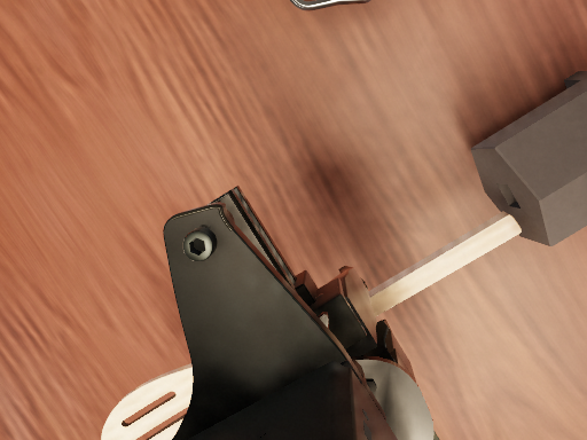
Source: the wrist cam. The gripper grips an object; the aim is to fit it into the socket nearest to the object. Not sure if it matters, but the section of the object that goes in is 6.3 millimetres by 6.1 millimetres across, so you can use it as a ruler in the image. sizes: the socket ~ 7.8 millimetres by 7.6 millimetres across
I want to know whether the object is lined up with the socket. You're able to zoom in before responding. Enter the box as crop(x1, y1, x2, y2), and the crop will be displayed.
crop(390, 140, 550, 300)
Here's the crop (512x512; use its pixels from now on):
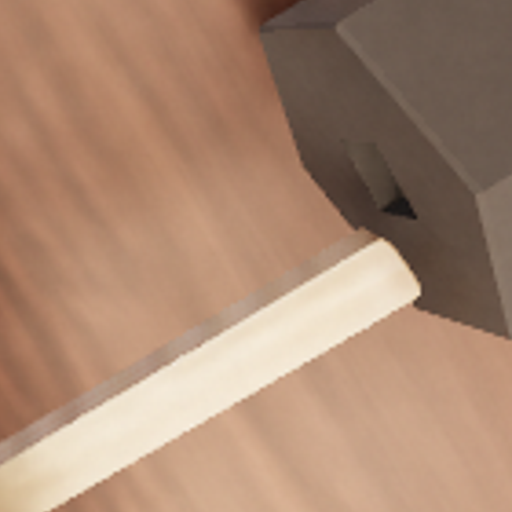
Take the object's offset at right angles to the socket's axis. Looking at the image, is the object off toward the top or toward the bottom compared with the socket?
It's off toward the bottom of the image.
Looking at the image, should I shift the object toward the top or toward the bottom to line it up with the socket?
Shift it toward the top of the image.
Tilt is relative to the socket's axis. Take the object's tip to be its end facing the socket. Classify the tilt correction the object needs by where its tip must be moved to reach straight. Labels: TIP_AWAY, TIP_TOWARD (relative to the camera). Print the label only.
TIP_AWAY
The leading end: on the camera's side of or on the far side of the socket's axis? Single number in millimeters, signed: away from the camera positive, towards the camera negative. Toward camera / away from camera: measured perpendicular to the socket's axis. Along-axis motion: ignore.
-0.3
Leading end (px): (396, 257)
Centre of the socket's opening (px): (378, 178)
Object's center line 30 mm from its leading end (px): (99, 434)
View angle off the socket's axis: 72°
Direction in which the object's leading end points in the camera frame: [0.83, -0.53, -0.15]
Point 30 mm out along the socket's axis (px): (87, 356)
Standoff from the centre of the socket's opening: 2.8 mm
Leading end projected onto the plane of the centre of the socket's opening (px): (423, 240)
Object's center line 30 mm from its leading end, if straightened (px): (102, 436)
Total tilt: 6°
